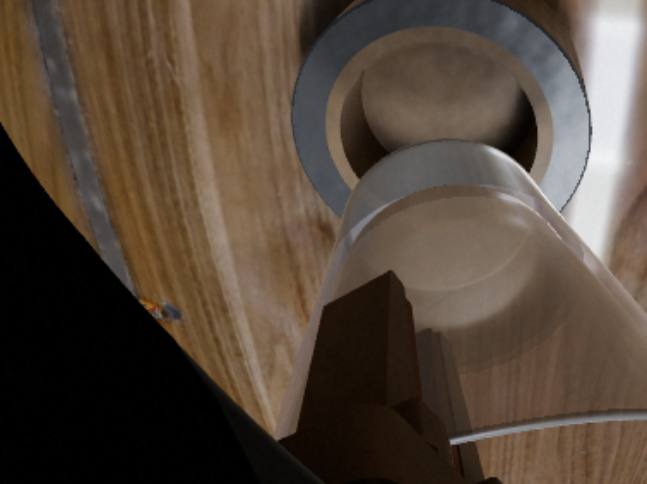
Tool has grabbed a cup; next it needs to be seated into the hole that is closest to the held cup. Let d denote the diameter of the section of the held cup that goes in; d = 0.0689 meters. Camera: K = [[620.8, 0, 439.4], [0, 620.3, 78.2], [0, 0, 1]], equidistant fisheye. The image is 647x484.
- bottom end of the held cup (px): (442, 221)
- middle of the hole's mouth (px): (437, 137)
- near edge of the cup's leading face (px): (465, 137)
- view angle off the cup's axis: 37°
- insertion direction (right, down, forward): [0.13, -0.36, 0.92]
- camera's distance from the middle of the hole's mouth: 21.9 cm
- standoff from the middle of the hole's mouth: 40 mm
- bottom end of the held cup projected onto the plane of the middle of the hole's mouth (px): (456, 158)
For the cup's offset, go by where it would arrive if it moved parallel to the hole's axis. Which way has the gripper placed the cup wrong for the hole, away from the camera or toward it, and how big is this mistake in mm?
Away from the camera, 6 mm.
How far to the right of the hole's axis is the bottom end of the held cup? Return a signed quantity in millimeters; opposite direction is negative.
8
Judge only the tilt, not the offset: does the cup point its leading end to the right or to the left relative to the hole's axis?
left
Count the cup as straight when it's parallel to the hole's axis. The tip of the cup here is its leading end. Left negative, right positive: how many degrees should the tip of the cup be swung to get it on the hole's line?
14°
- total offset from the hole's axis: 10 mm
